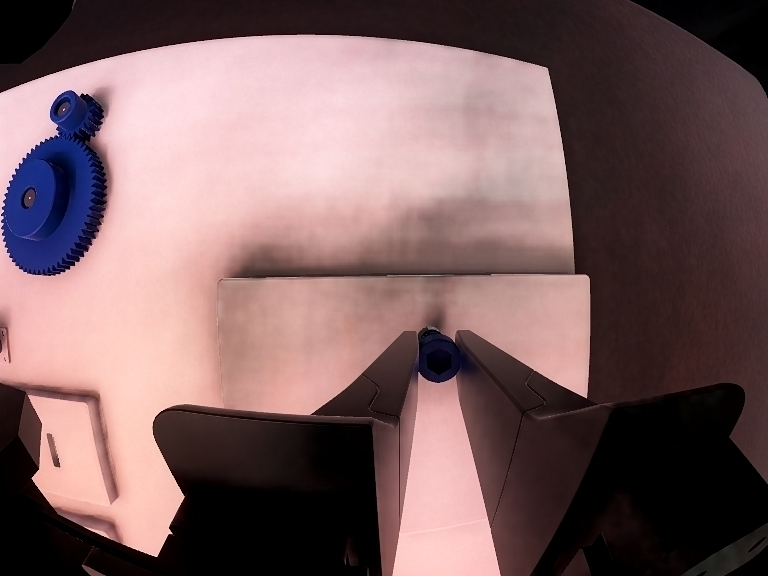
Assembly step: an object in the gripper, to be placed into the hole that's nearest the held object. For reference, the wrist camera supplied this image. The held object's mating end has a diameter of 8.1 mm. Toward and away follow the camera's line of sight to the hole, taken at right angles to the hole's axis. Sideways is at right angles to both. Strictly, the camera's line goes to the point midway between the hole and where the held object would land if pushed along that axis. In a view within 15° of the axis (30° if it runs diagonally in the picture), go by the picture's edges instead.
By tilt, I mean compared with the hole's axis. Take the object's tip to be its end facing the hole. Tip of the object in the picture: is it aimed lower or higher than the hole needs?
higher
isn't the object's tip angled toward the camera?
no
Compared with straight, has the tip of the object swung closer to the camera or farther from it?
farther
